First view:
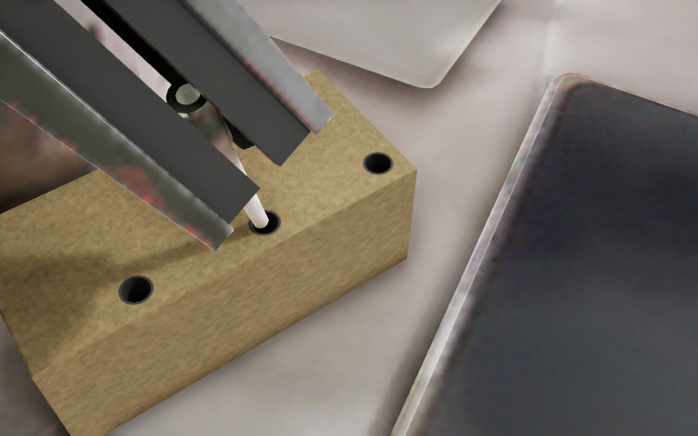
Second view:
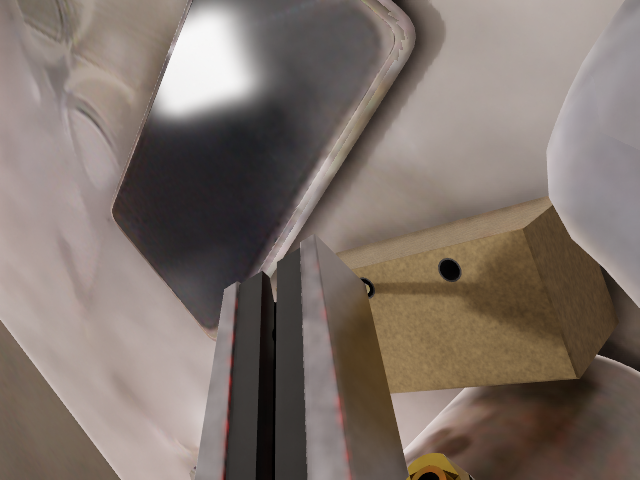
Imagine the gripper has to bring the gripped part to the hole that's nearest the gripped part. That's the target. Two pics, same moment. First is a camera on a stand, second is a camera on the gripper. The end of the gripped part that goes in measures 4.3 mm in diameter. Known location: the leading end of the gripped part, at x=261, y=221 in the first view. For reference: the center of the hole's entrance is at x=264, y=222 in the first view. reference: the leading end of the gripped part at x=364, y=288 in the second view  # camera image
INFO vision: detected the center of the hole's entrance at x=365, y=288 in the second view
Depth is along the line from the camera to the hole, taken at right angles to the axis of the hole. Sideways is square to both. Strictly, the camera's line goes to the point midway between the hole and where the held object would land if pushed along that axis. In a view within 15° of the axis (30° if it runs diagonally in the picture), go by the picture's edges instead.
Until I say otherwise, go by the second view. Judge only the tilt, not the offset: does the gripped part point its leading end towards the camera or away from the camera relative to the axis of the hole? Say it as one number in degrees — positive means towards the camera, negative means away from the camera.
-16
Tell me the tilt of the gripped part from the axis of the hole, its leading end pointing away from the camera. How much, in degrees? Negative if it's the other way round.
16
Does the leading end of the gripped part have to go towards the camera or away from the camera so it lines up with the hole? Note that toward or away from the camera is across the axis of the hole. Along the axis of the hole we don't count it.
away
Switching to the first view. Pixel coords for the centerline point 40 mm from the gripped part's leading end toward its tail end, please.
x=200, y=122
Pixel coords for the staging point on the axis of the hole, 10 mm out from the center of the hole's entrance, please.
x=260, y=192
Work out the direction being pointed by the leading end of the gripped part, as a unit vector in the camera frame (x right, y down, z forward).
[0.15, 0.41, 0.90]
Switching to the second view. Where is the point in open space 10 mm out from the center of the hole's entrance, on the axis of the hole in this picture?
x=345, y=301
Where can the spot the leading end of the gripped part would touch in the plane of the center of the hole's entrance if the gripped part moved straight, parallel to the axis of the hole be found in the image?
x=367, y=287
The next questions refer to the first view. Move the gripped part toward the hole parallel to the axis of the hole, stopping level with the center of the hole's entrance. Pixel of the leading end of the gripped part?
x=261, y=224
